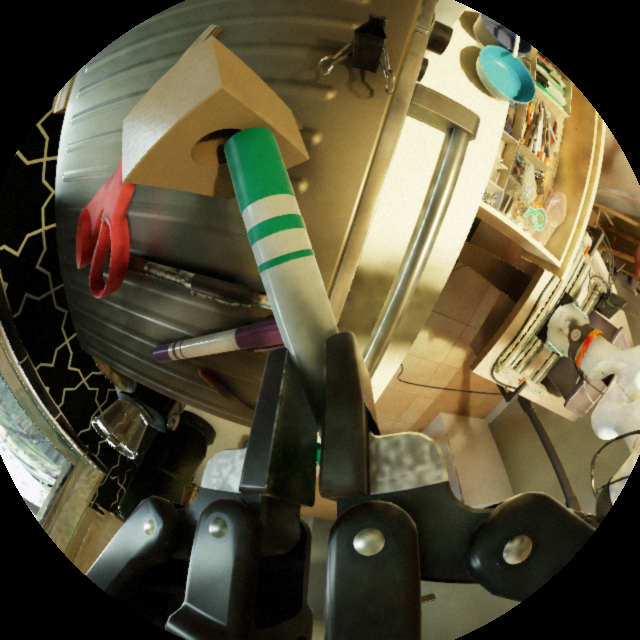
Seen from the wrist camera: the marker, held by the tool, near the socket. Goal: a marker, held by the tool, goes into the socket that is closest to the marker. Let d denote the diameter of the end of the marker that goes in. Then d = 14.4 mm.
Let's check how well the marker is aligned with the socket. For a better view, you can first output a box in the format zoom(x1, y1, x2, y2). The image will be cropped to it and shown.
zoom(140, 40, 430, 330)
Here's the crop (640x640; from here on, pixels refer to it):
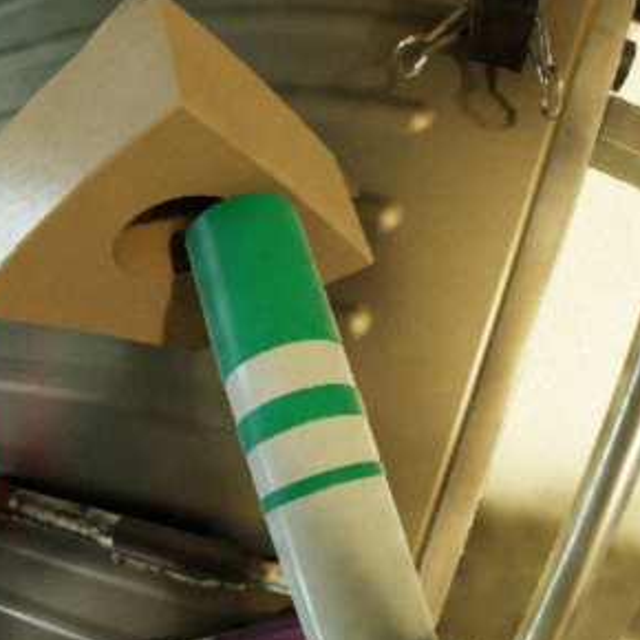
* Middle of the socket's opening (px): (179, 239)
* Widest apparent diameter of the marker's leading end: 114 px
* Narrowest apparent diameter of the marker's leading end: 61 px
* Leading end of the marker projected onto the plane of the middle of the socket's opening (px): (240, 225)
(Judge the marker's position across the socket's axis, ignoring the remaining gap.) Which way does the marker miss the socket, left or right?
right
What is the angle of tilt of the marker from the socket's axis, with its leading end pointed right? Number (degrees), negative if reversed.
-1
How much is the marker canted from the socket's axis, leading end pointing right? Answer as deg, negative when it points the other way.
-1
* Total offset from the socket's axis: 7.9 mm
